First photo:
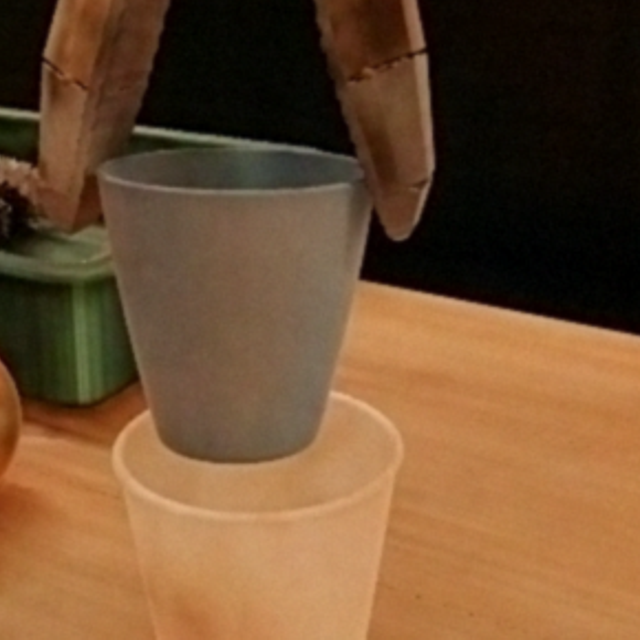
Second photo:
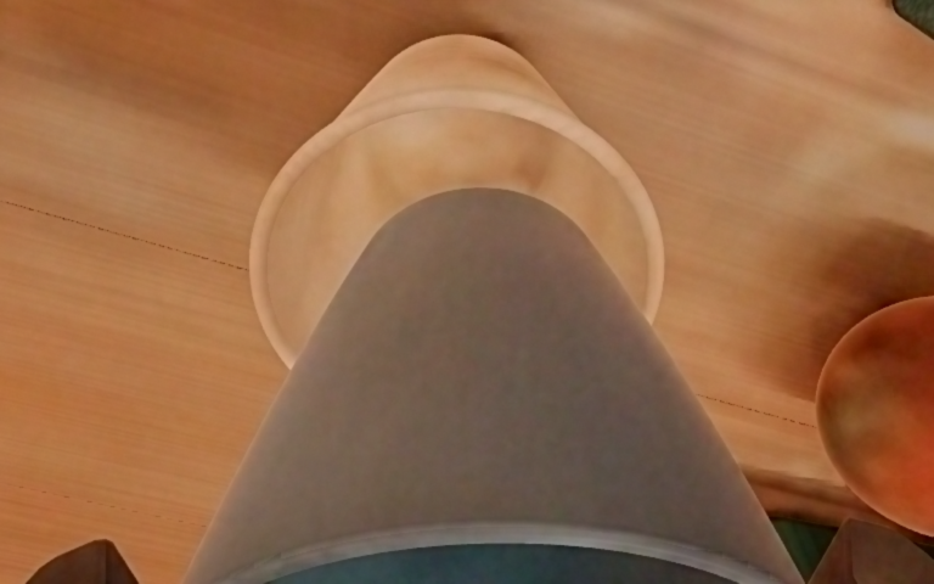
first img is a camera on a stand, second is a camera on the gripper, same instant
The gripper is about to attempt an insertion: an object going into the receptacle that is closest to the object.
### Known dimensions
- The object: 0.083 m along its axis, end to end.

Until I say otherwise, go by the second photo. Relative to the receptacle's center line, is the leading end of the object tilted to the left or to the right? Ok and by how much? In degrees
1 deg left

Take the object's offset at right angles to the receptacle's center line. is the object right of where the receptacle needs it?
yes

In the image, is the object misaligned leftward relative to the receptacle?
No

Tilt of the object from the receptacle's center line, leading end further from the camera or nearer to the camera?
nearer

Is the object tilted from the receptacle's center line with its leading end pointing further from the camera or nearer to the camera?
nearer

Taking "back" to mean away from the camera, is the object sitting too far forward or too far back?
too far forward

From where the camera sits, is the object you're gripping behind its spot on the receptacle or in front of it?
In front
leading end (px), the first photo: [238, 436]
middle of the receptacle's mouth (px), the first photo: [258, 442]
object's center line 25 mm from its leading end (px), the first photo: [238, 357]
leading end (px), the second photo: [478, 283]
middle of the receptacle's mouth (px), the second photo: [456, 296]
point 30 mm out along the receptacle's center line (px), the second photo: [453, 390]
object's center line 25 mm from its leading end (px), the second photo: [481, 371]
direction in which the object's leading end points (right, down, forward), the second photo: [-0.01, -0.65, 0.76]
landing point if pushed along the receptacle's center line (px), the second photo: [478, 271]
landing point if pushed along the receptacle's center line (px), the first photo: [238, 450]
